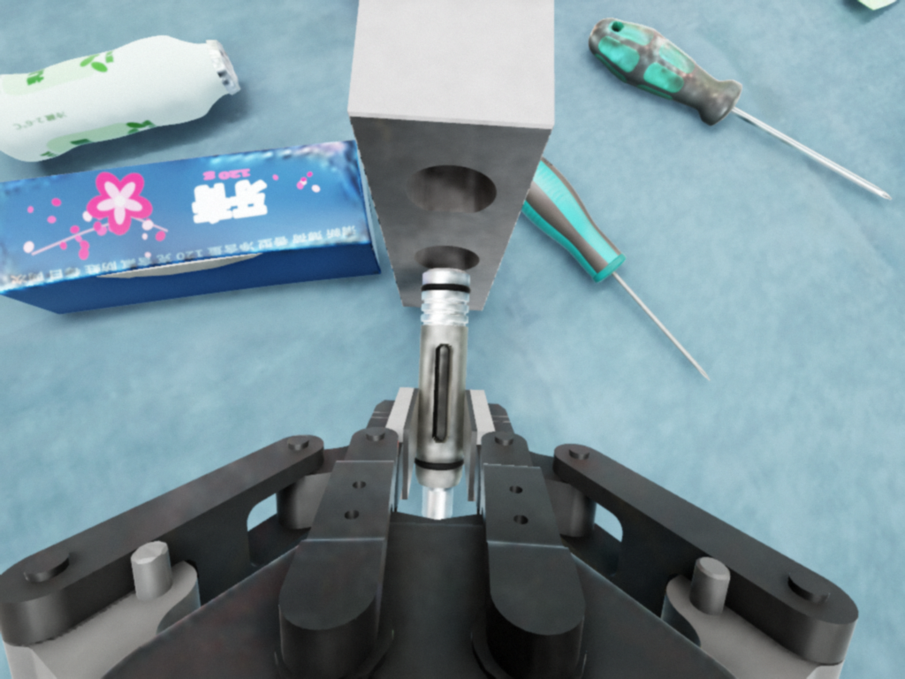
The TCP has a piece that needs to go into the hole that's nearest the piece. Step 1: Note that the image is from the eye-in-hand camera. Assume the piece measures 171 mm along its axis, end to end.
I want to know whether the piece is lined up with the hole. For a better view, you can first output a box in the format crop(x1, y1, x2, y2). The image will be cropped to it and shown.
crop(300, 170, 570, 440)
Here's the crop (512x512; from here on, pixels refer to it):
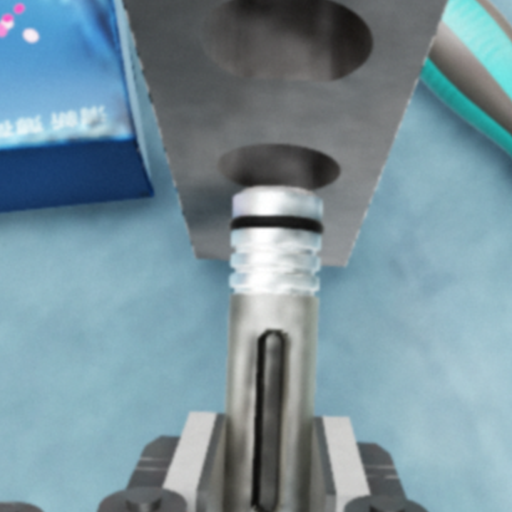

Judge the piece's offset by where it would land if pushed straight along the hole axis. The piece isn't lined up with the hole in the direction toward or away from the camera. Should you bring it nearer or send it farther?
Nearer

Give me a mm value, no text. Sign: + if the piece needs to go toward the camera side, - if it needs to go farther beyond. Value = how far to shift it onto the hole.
4.0

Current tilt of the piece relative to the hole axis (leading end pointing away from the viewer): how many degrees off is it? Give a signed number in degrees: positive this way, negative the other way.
-10.6

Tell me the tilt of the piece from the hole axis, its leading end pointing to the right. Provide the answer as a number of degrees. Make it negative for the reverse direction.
-0.7

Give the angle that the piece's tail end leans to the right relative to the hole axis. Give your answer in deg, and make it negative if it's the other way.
0.7

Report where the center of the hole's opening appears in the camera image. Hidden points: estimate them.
(278, 169)

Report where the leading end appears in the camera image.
(278, 192)

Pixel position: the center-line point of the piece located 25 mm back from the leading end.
(273, 320)

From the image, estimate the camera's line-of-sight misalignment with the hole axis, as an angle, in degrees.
68.0

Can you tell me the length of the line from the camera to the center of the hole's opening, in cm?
15.8 cm

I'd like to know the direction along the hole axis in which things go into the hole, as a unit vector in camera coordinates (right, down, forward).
[0.05, -0.98, 0.20]

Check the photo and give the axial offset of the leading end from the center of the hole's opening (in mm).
3.0

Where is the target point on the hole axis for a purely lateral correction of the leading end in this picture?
(278, 184)

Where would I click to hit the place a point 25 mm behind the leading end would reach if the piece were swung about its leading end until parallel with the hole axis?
(271, 318)

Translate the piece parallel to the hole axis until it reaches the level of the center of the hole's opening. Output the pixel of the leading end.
(278, 177)
